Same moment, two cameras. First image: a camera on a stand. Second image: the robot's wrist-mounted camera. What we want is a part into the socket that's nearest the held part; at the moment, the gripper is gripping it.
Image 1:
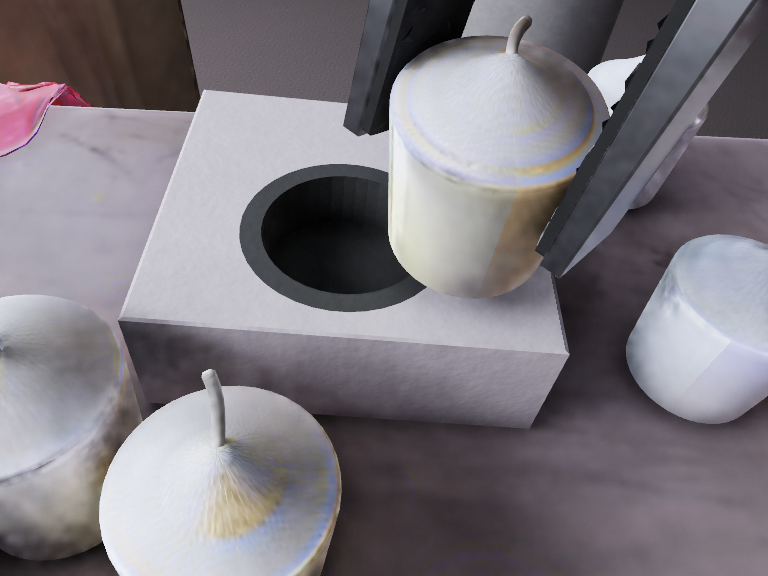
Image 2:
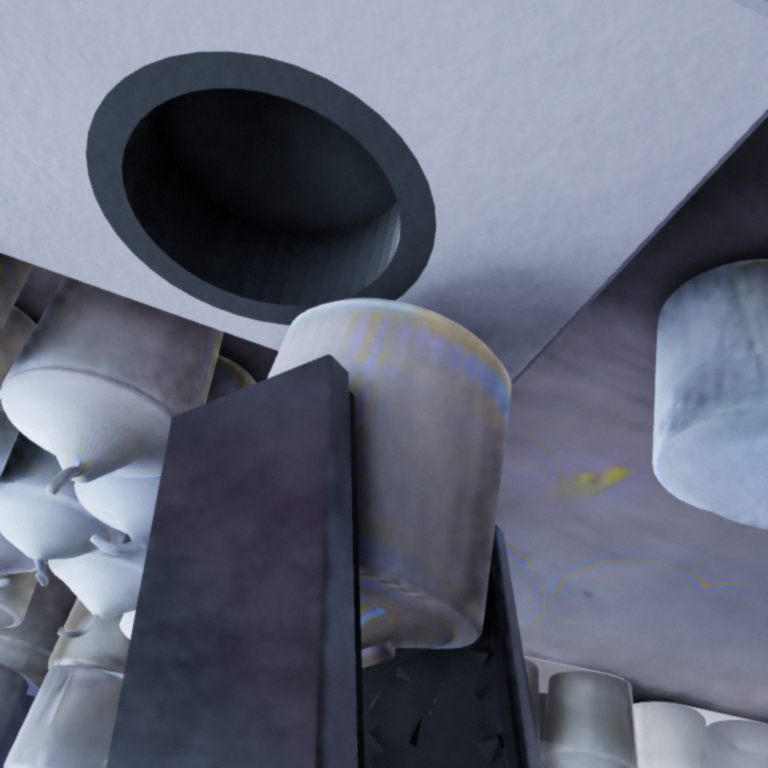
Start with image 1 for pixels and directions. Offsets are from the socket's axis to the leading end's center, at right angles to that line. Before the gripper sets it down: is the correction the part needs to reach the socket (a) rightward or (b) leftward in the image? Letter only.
b
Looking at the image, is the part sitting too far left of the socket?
No
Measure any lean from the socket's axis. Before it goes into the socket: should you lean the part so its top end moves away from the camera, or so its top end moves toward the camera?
away
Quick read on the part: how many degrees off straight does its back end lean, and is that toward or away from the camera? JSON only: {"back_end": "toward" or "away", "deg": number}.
{"back_end": "toward", "deg": 9}
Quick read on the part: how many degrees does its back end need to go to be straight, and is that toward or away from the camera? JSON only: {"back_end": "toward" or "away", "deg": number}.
{"back_end": "away", "deg": 9}
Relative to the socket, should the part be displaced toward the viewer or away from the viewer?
Away from the viewer
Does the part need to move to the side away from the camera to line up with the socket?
Yes
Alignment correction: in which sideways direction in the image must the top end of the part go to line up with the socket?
Right
